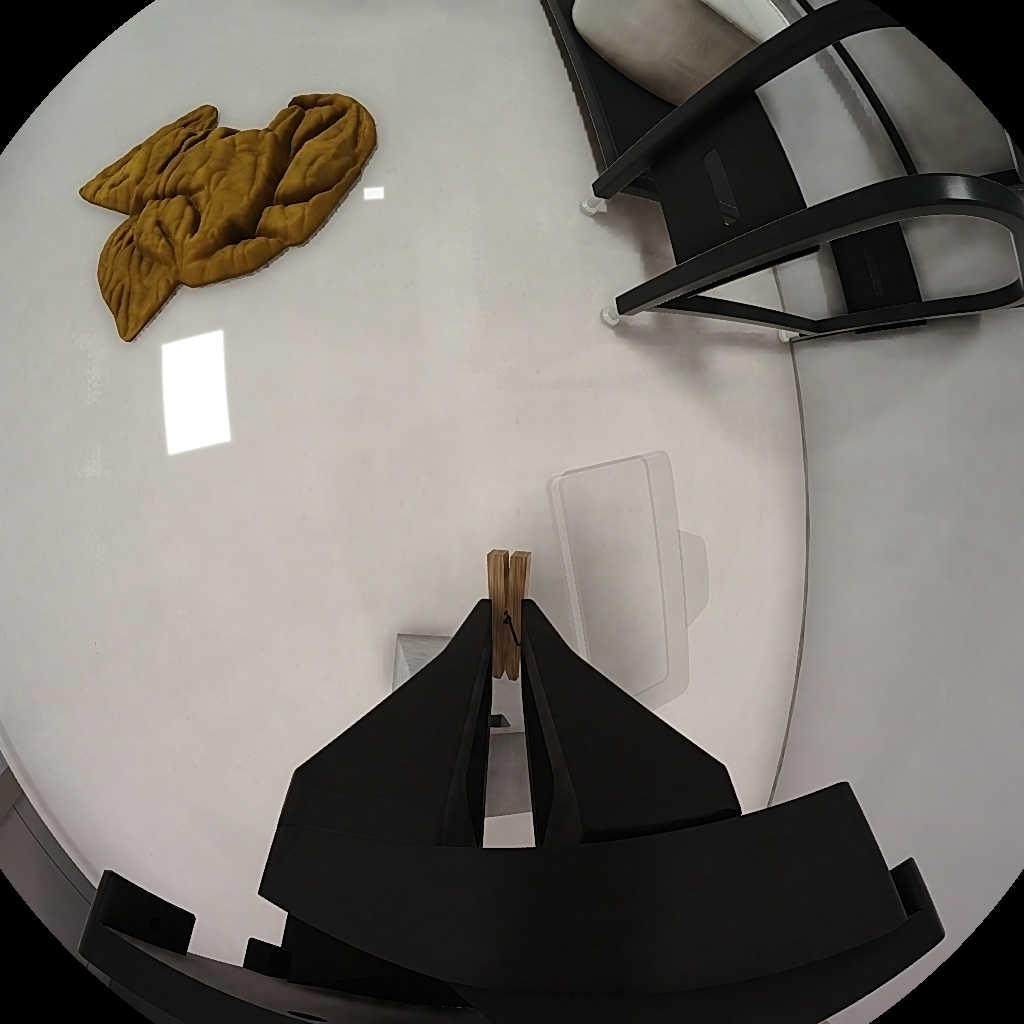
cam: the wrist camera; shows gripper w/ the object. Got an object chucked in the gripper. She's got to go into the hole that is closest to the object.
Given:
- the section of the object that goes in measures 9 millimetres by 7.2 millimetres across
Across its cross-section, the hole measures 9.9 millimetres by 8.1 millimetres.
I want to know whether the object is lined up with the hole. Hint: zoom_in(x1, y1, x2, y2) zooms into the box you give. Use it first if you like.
zoom_in(390, 570, 620, 800)
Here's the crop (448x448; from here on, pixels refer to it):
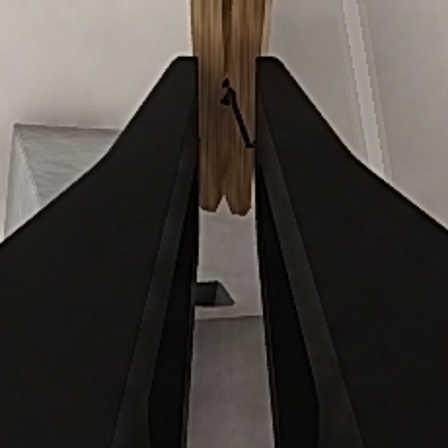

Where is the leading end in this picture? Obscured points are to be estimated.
(228, 203)

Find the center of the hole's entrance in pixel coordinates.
(199, 294)

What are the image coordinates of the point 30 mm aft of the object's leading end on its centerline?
(232, 13)

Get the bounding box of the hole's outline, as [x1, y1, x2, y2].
[162, 281, 235, 306]

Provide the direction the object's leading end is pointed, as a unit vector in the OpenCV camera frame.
[-0.02, 0.99, 0.14]

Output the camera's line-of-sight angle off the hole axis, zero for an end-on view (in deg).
60 degrees

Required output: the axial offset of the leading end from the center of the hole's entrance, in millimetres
17.4 mm

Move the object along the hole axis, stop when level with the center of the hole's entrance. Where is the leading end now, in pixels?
(211, 301)

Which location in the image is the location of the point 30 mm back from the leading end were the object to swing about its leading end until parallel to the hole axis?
(260, 10)

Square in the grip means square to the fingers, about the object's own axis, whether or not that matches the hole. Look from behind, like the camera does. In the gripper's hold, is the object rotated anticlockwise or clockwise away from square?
It's rotated clockwise by 13 degrees.

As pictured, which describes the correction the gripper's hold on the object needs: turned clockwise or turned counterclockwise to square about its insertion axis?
It needs to be turned counterclockwise.

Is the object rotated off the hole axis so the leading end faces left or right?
Right

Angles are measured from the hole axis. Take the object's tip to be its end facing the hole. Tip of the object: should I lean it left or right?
Left.

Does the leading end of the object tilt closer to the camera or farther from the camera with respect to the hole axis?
Farther

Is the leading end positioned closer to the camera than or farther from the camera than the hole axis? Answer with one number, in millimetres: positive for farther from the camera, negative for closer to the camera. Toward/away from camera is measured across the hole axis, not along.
-1.6

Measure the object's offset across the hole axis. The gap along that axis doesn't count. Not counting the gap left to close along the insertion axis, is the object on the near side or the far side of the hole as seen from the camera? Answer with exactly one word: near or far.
near

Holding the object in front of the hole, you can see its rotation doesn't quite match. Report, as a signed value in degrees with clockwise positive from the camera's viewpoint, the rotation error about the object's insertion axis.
+33 degrees

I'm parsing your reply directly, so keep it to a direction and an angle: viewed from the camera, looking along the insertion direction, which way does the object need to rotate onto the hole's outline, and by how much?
counterclockwise 33°
